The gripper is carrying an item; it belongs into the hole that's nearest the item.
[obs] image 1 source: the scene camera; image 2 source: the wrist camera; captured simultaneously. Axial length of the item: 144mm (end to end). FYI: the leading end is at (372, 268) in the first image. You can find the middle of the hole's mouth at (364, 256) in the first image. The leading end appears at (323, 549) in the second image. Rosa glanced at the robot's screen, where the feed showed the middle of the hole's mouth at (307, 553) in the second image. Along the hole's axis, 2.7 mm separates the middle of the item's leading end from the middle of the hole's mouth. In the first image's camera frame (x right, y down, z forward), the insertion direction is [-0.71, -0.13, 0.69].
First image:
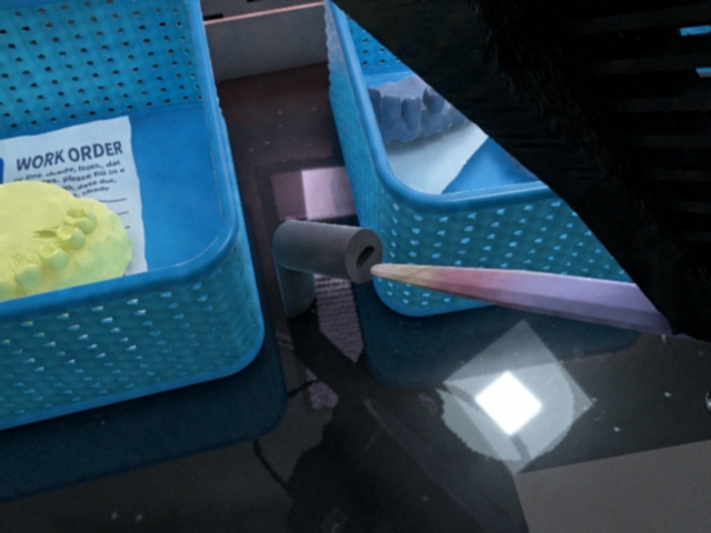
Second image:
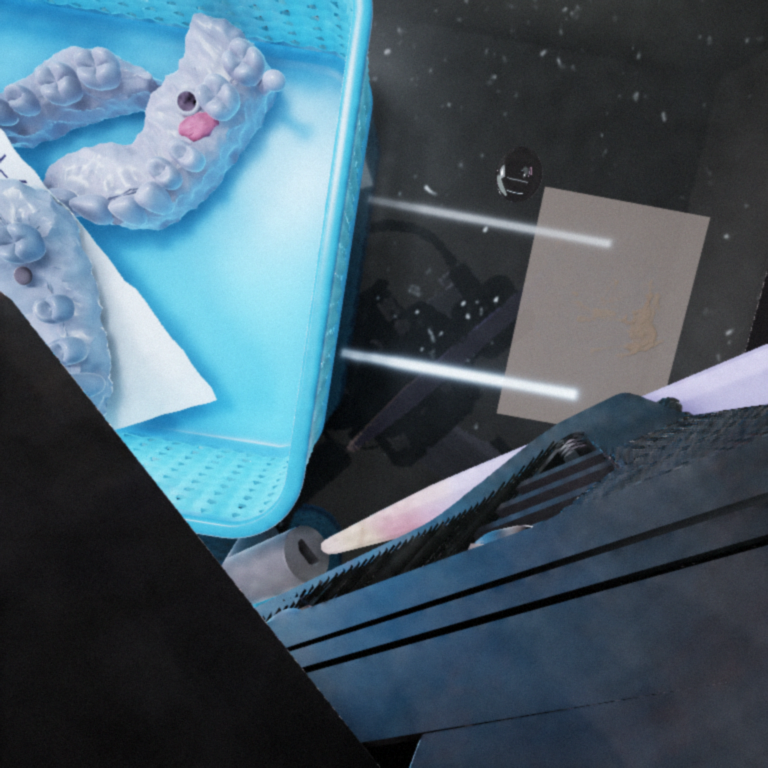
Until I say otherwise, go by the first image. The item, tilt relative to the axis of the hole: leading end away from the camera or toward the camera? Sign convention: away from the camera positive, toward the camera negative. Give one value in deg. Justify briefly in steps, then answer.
If it were straight, the item would be seen about 48° from end-on
It's seen about 47° from end-on
Its rear end leans 48 - 47 = 1° toward the camera, so its leading end points away from the camera
Answer: 1

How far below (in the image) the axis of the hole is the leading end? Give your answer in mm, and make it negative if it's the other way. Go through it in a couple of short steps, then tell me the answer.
Leading end at (372, 268), hole at (364, 256)
Gap along the axis ≈ 2.7 mm
Pushed straight in, it lands at (364, 267)
Its miss has a component of 11.0 px down in the image
Scale that way ≈ 3.85 px/mm
Offset = 11.0 / 3.85 = 2.9 mm
Answer: 2.9

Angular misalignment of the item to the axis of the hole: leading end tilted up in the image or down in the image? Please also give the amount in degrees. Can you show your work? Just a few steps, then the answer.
Leading end at (372, 268)
50 mm back along its center line: (559, 295)
If it were straight, that would be at (560, 302)
The difference has a component of 6.4 px up in the image
At about 5.17 px/mm, that's 6.4 / 5.17 = 1.2 mm
Its rear end leans asin(1.2 / 50) = 1° that way, so its leading end points down in the image
Answer: down, 1°

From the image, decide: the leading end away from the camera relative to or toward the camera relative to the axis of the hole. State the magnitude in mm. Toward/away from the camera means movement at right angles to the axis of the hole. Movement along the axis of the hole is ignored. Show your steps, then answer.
The first image: leading end at (372, 268), hole at (364, 256)
The second image: leading end at (323, 549), hole at (307, 553)
Let g be the gap along the axis, d the offset away from the first image's camera, and s the offset downward in the first image
s ≈ 2.9 mm
In the first image it looks 2.5 mm out along the axis: 0.73 g + 0.68 d - 0.01 s = 2.5
In the second image it looks 0.6 mm across the axis (down is positive): -0.9 d + 0.44 s = 0.6
Solving: g = 2.8 mm, d = 0.8 mm
Answer: away, 0.8 mm
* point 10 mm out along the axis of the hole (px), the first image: (393, 260)
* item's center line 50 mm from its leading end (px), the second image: (477, 490)
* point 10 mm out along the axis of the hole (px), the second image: (333, 543)
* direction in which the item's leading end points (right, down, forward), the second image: [-0.68, 0.41, 0.61]
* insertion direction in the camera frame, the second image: [-0.70, 0.42, 0.58]
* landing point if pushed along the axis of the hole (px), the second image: (316, 552)
